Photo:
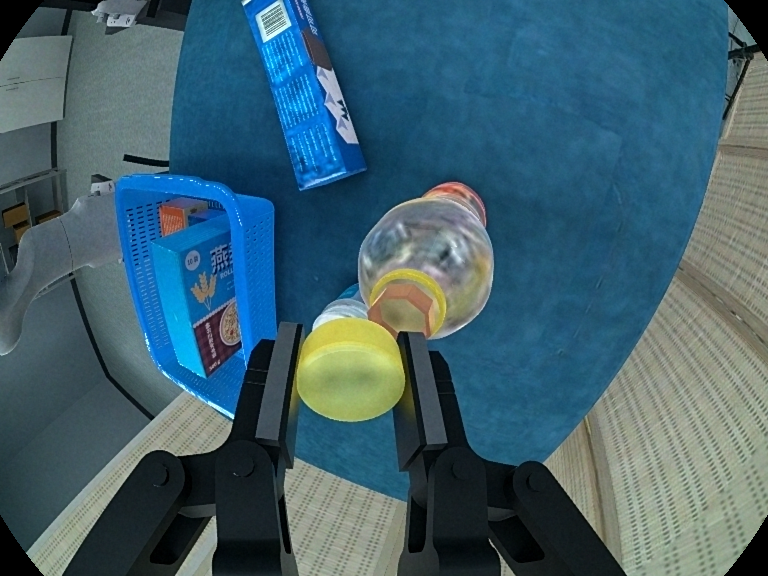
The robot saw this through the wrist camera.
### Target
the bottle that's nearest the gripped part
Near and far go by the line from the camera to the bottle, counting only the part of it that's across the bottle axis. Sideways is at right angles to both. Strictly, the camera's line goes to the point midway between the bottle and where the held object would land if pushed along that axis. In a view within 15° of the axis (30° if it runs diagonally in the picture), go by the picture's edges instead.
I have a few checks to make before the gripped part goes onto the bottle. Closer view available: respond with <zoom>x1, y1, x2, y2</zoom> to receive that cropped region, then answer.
<zoom>270, 240, 500, 470</zoom>
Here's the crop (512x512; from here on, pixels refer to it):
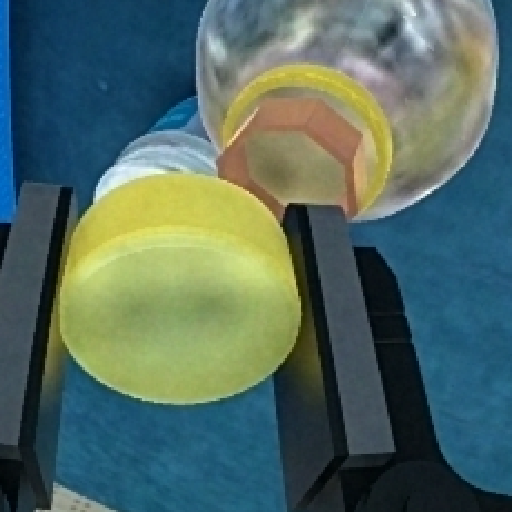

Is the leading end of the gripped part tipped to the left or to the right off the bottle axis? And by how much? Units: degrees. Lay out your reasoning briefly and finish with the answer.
Leading end at (179, 260)
10 mm back along its center line: (179, 311)
If it were straight, that would be at (148, 307)
The difference has a component of 28.5 px to the right
At about 8.15 px/mm, that's 28.5 / 8.15 = 3.5 mm
Its rear end leans asin(3.5 / 10) = 20° that way, so its leading end points to the left
=> 20° left

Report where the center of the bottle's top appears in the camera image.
(286, 187)

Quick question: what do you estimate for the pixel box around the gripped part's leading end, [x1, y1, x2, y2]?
[70, 167, 287, 337]

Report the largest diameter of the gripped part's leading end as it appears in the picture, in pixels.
217

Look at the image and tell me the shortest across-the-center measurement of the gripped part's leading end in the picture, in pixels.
169

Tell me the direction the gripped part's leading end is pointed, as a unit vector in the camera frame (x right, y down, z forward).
[-0.09, -0.44, 0.89]

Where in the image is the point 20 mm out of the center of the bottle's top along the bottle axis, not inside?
(247, 262)

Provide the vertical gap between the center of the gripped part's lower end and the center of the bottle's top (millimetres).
23.4

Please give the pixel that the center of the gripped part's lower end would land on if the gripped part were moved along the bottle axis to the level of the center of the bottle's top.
(234, 175)

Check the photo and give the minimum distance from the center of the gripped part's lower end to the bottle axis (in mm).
8.6
